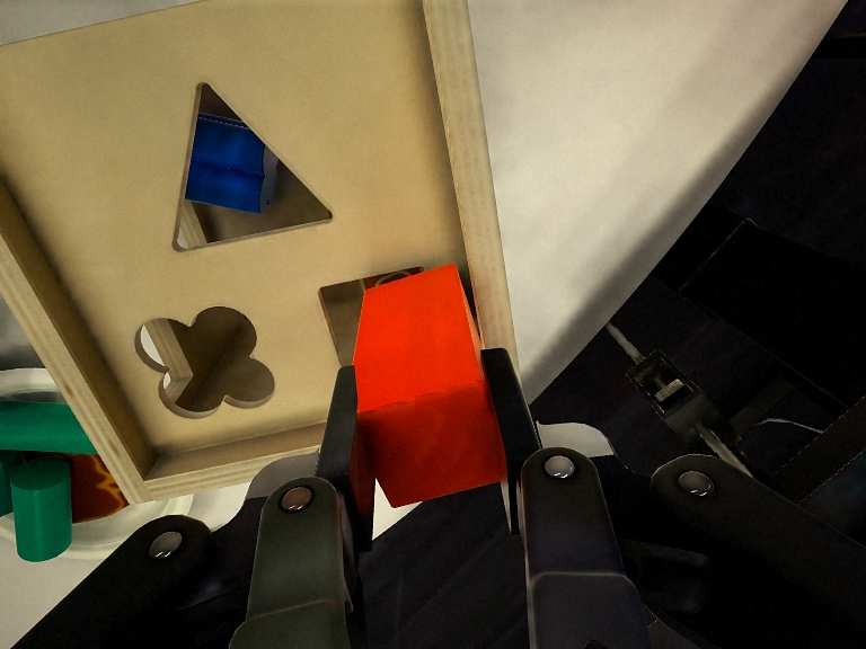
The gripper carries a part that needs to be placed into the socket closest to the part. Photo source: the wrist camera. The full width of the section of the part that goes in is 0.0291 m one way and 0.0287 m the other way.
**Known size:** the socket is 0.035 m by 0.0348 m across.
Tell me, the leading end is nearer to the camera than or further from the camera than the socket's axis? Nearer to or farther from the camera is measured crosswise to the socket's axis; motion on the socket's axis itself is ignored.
nearer
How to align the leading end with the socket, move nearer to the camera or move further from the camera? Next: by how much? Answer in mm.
6.1 mm further
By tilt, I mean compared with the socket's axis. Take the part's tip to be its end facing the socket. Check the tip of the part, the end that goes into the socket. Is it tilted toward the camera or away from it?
Toward the camera
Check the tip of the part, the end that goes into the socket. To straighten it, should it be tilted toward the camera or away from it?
Away from it
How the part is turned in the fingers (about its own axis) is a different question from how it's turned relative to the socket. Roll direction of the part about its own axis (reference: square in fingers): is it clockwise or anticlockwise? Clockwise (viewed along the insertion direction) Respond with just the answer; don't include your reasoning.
anticlockwise
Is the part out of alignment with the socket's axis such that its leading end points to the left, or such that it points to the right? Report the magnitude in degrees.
1° right
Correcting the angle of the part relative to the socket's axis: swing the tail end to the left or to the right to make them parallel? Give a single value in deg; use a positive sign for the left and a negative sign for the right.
-1
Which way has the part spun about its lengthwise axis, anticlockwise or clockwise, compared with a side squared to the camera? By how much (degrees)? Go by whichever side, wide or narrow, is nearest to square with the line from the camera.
14° anticlockwise
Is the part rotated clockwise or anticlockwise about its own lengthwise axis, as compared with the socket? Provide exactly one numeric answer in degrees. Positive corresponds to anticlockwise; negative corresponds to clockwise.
+7
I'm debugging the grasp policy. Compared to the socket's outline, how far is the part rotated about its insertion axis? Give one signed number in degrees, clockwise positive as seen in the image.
-7°
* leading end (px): (423, 315)
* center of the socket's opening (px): (383, 326)
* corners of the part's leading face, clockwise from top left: (363, 289), (454, 260), (479, 339), (396, 364)
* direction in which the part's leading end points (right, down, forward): [-0.05, -0.49, 0.87]
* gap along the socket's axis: 6.1 mm
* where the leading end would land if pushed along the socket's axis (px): (422, 307)
